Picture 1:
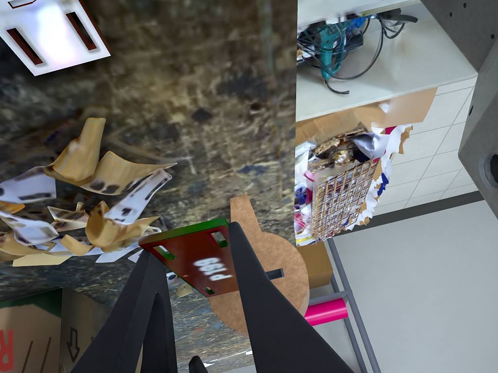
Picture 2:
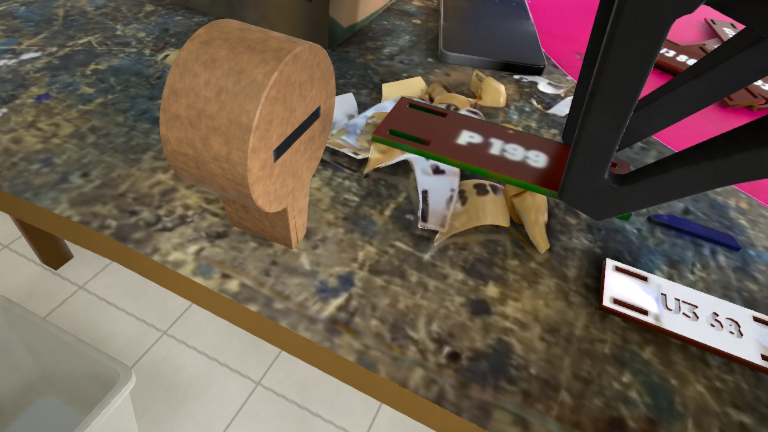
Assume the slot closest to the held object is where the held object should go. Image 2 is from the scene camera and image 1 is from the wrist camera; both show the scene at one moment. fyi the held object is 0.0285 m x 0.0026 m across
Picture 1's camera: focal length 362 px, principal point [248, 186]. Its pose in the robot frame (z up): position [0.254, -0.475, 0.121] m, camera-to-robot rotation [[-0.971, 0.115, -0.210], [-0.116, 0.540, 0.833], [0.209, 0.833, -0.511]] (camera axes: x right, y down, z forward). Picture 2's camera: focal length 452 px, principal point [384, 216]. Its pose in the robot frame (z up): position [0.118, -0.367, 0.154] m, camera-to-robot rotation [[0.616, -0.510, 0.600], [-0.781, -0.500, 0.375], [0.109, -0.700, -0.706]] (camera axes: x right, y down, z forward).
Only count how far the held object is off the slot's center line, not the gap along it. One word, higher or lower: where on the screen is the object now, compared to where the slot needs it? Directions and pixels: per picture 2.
higher
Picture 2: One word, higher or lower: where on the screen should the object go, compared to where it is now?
lower
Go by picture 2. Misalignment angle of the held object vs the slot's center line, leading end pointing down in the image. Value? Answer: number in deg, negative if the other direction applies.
1
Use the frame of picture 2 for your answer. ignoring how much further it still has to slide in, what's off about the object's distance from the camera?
it's too far
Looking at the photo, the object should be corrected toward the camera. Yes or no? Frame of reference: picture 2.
Yes
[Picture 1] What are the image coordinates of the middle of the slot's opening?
[255, 279]
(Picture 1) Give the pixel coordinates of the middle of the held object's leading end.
[233, 289]
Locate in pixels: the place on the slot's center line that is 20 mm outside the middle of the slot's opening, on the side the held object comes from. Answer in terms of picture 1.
[250, 269]
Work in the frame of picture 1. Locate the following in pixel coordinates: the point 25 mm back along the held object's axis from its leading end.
[221, 276]
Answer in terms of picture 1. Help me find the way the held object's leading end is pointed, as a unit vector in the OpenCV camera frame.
[0.17, 0.47, 0.86]
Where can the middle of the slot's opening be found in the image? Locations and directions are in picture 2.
[298, 132]
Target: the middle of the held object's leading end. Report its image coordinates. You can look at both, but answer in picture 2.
[387, 117]
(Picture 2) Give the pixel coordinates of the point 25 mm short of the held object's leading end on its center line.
[457, 138]
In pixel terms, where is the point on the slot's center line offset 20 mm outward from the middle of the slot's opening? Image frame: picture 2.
[349, 149]
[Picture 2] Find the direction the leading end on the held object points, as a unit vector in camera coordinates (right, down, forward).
[-0.93, -0.32, 0.20]
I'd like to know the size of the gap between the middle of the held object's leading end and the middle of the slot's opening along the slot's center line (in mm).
29.0
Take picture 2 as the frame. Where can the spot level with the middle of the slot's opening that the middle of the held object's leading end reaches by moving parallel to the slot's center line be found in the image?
[311, 93]
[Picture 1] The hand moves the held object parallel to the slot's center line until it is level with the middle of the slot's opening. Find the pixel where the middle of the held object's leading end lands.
[243, 301]
